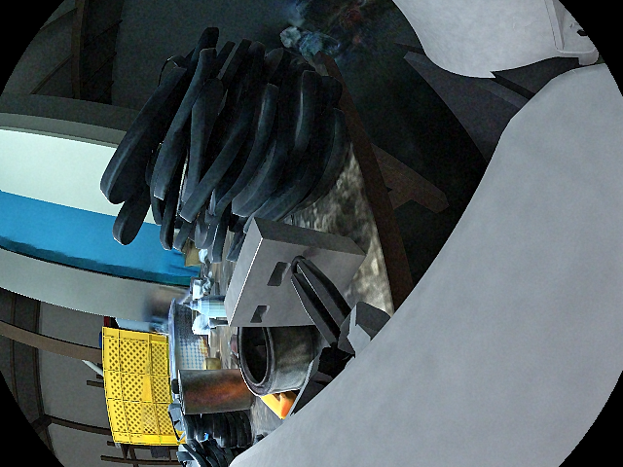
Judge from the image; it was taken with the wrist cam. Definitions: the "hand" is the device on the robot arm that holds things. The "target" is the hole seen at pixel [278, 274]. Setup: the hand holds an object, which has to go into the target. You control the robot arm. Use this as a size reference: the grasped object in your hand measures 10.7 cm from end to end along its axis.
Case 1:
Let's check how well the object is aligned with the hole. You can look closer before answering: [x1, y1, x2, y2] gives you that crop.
[220, 200, 380, 360]
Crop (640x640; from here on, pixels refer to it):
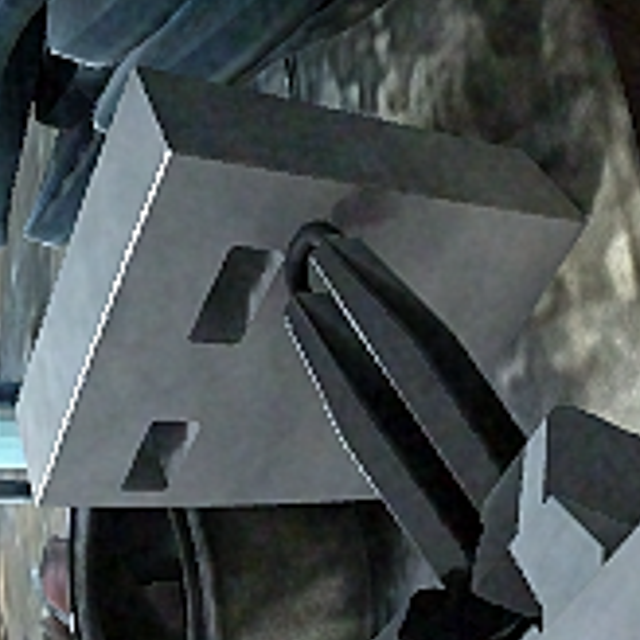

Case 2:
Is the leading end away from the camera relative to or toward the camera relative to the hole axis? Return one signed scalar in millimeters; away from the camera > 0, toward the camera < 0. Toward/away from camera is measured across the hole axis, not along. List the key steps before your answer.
Leading end at (295, 237), hole at (235, 298)
Gap along the axis ≈ 1.5 mm
Pushed straight in, it lands at (292, 232)
Its miss has a component of 33.8 px toward the camera
Scale that way ≈ 4.32 px/mm
Offset = 33.8 / 4.32 = 7.8 mm
Answer: -7.8

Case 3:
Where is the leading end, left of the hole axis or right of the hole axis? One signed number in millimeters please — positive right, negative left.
13.2

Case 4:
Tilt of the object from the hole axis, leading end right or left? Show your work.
Leading end at (295, 237)
50 mm back along its center line: (457, 474)
If it were straight, that would be at (435, 480)
The difference has a component of 23.1 px right
At about 7.93 px/mm, that's 23.1 / 7.93 = 2.9 mm
Its back end leans asin(2.9 / 50) = 3° that way, so its leading end points left
Answer: left

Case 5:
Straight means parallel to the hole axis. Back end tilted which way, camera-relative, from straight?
Away from the camera.

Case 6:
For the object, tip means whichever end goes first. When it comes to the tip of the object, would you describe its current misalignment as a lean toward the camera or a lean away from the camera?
Toward

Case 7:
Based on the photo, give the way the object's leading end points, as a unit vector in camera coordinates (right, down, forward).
[-0.46, -0.53, 0.72]

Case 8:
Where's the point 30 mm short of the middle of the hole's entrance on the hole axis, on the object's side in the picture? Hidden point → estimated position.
(298, 433)

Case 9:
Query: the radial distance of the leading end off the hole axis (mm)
15.3 mm
